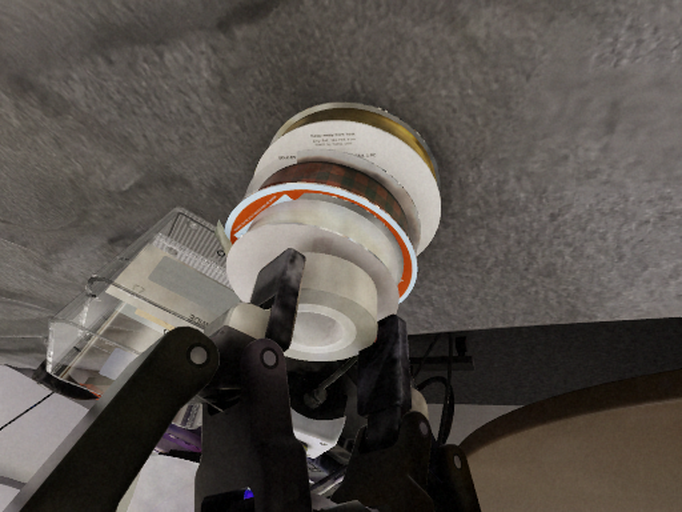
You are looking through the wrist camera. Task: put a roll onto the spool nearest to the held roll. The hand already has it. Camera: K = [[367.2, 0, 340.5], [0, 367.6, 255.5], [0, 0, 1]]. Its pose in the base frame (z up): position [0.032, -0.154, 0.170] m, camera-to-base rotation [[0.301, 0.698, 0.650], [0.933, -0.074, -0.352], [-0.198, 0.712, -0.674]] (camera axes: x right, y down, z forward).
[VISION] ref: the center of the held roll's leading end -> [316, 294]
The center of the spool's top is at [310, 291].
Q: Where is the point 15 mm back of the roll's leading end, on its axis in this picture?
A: [312, 323]

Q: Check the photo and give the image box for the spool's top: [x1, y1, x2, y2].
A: [226, 224, 399, 339]

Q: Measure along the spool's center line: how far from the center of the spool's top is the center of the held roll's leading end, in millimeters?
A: 7 mm

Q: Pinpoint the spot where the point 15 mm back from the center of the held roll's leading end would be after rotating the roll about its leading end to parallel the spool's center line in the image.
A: [307, 322]

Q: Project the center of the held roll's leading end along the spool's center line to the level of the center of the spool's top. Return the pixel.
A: [320, 282]

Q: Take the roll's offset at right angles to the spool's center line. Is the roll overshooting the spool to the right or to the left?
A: right

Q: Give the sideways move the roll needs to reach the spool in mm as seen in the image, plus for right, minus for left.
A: -3 mm

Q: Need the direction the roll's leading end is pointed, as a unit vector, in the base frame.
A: [-0.05, -0.13, -0.99]

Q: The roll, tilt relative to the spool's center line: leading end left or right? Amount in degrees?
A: left, 8 degrees

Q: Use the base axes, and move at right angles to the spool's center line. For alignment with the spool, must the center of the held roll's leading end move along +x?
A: yes

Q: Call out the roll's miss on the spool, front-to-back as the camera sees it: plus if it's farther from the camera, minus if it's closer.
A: -9 mm

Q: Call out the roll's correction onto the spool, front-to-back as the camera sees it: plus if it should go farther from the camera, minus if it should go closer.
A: +9 mm

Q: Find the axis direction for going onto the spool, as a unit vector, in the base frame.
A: [0.00, 0.00, -1.00]
